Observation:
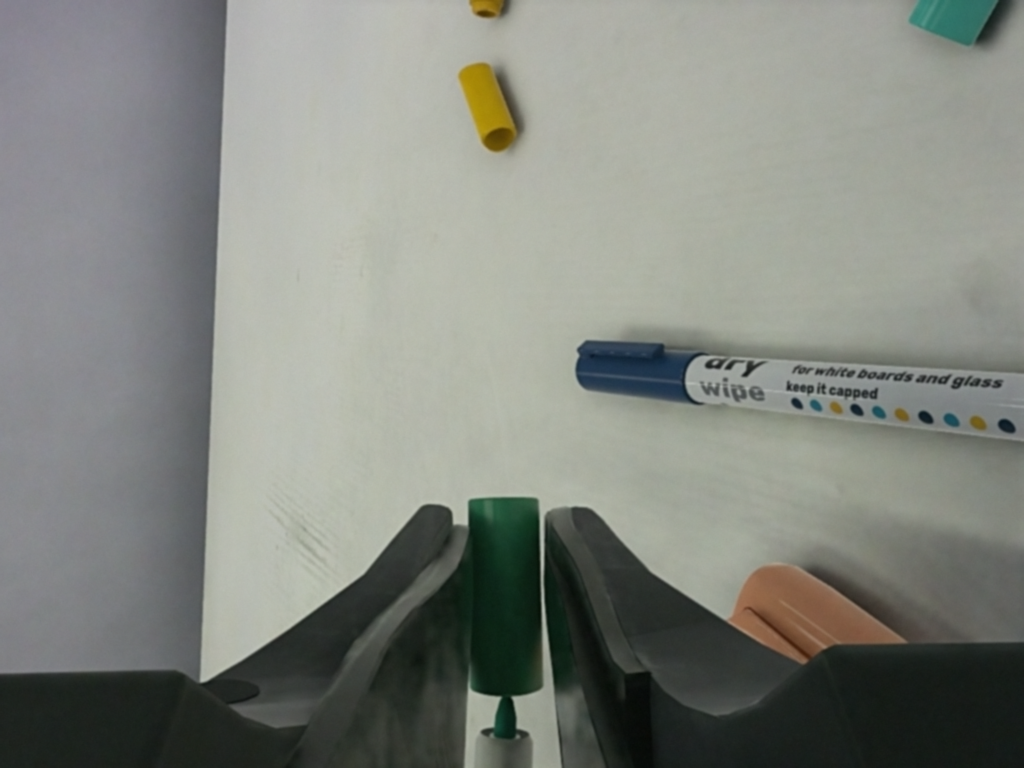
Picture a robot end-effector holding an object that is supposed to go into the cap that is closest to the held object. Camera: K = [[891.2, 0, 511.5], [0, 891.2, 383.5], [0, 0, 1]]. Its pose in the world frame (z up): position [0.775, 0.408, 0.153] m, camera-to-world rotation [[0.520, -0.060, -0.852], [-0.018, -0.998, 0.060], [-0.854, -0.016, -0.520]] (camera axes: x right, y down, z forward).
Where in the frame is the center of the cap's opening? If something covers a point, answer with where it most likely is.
(506, 689)
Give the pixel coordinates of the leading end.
(507, 693)
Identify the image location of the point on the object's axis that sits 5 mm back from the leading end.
(505, 726)
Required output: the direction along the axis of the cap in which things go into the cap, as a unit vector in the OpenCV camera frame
[-0.02, -0.99, 0.16]
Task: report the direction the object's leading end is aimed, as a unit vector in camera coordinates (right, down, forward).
[0.05, -0.99, 0.14]
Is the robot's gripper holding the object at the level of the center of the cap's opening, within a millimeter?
Yes
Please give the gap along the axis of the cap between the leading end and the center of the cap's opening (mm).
1 mm
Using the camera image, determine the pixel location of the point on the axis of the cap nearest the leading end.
(506, 694)
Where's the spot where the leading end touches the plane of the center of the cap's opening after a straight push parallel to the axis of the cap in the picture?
(506, 689)
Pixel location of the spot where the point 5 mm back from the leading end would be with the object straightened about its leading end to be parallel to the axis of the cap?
(507, 726)
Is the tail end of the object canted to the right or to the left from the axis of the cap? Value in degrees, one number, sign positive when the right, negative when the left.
-4
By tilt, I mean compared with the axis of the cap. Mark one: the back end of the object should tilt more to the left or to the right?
right
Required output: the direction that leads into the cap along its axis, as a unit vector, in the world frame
[-0.09, 0.99, -0.05]
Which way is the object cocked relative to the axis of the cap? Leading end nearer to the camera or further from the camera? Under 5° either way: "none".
none
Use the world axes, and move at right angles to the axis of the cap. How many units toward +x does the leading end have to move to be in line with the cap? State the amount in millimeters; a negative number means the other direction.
0
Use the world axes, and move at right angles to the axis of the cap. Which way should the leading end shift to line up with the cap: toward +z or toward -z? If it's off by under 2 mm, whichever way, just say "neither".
neither
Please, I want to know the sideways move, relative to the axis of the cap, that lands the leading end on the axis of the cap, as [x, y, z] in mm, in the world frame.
[0.1, 0.0, 0.1]
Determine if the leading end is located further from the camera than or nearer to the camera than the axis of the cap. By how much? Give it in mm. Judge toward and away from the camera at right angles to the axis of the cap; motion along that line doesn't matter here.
0 mm
